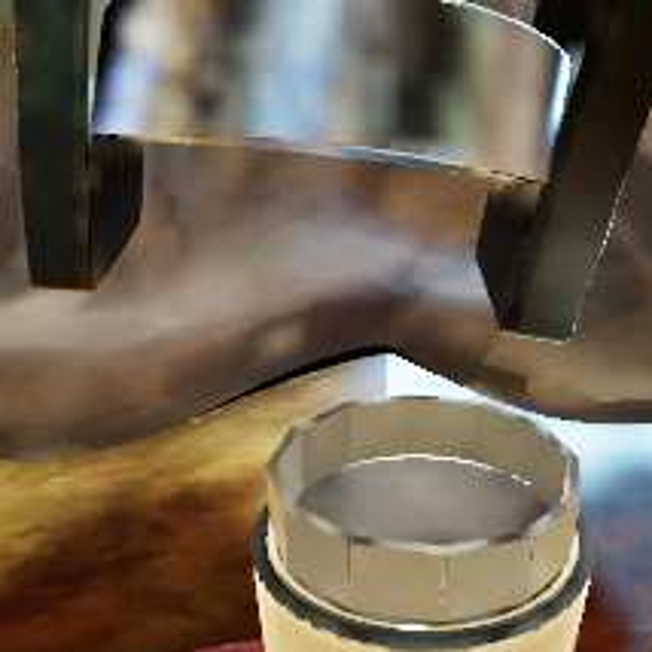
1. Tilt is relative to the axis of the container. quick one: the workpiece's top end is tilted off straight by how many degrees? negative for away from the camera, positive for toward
-8°
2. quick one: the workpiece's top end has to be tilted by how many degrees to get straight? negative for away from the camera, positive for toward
+8°
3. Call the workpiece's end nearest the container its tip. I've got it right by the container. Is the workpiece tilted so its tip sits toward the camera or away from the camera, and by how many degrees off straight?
Tip toward the camera, 8°
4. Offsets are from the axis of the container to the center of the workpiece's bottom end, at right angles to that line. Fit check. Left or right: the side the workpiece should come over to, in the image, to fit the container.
Right
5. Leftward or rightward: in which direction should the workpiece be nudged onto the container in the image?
Rightward
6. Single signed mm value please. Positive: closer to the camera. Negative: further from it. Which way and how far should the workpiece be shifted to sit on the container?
-2.7
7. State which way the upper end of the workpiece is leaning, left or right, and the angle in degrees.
Right, 8 degrees
